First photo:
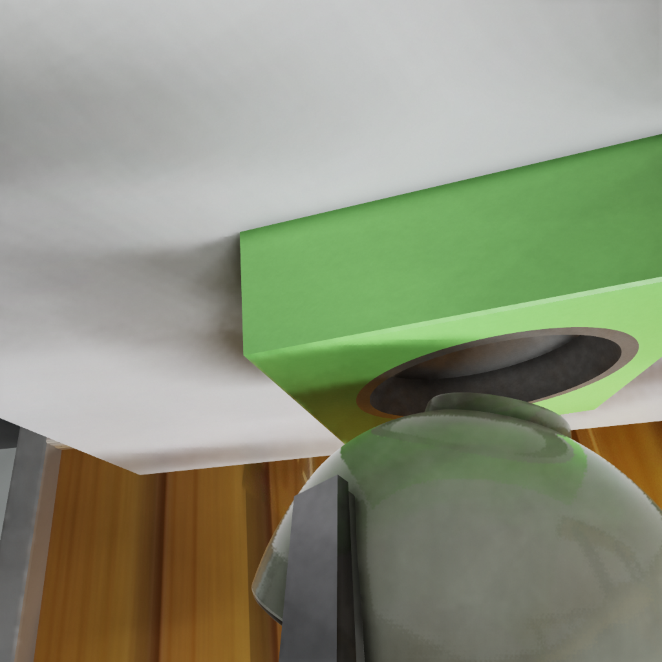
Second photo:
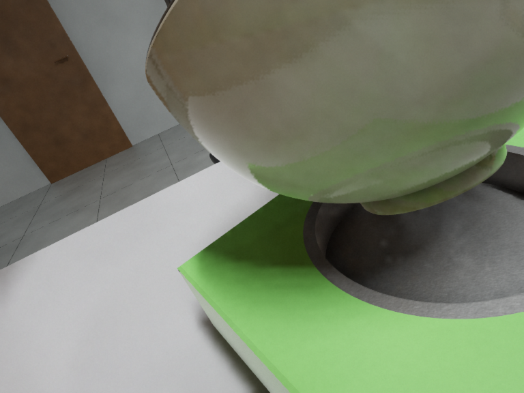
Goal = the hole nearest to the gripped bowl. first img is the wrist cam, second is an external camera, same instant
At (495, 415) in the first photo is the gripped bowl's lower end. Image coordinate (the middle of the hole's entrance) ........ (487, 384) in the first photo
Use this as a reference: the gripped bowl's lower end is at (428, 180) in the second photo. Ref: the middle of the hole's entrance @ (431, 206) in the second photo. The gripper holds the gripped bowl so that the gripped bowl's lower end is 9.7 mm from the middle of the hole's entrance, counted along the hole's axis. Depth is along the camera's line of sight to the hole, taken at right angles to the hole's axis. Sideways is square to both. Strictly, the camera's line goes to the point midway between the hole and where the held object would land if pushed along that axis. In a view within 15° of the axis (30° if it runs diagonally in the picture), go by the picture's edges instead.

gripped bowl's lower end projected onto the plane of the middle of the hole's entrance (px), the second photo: (431, 206)
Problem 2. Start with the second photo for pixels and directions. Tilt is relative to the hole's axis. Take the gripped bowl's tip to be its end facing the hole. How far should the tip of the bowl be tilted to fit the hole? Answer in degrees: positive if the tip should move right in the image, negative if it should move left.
-16°
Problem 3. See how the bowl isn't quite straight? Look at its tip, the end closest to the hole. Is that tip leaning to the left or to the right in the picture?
Right
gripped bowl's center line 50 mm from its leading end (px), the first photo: (471, 595)
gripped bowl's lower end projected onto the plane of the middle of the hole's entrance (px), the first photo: (487, 384)
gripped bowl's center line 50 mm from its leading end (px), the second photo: (353, 25)
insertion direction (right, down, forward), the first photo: [-0.11, -0.90, 0.42]
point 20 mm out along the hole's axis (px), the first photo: (504, 449)
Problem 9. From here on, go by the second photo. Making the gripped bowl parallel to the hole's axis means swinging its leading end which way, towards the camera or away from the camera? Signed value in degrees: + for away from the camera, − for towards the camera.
+14
